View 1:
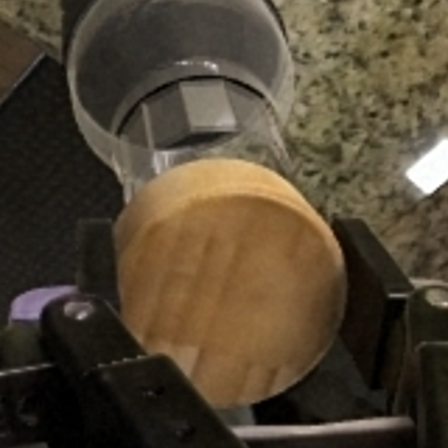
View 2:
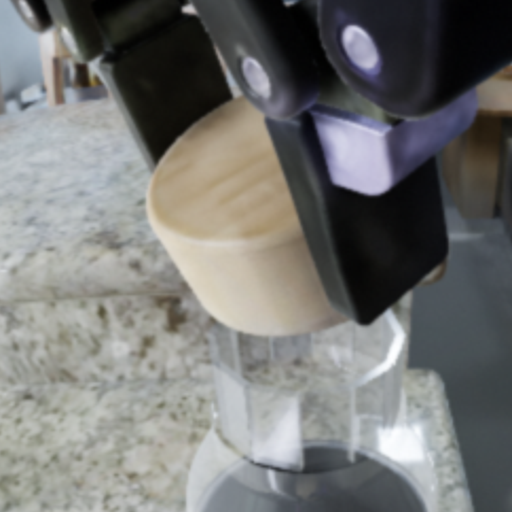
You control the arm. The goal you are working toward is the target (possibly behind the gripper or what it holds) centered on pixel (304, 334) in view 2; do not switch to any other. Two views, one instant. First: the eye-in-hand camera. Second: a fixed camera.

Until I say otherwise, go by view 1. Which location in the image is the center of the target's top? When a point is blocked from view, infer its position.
(210, 194)
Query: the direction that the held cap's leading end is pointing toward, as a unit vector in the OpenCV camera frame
[-0.03, -0.26, 0.96]
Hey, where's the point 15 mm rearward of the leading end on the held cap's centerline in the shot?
(225, 290)
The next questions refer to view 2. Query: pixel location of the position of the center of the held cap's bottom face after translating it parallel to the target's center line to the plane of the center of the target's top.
(314, 338)
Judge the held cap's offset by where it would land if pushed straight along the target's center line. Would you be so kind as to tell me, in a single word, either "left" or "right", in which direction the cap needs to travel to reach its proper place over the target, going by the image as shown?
left
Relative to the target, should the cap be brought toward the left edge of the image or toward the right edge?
It should be brought toward the left edge.
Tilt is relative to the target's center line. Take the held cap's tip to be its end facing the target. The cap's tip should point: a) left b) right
a
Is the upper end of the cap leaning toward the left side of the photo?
Yes
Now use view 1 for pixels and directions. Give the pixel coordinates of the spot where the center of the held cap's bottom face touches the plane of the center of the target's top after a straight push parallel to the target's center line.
(199, 196)
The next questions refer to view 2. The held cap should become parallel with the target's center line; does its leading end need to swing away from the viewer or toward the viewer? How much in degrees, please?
15 deg toward
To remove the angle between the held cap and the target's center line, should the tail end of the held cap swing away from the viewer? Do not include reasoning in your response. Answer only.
Yes
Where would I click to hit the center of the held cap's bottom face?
(310, 238)
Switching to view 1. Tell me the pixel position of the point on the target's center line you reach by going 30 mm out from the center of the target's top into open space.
(231, 280)
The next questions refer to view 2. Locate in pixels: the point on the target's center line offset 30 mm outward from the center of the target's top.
(298, 205)
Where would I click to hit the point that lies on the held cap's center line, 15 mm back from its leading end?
(285, 179)
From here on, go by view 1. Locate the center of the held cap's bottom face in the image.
(214, 263)
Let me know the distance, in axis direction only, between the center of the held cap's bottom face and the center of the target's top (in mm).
23.8
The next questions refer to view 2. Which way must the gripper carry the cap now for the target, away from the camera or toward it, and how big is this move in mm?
Away from the camera, 1.9 mm.
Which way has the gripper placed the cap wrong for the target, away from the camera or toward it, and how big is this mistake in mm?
Toward the camera, 1.9 mm.
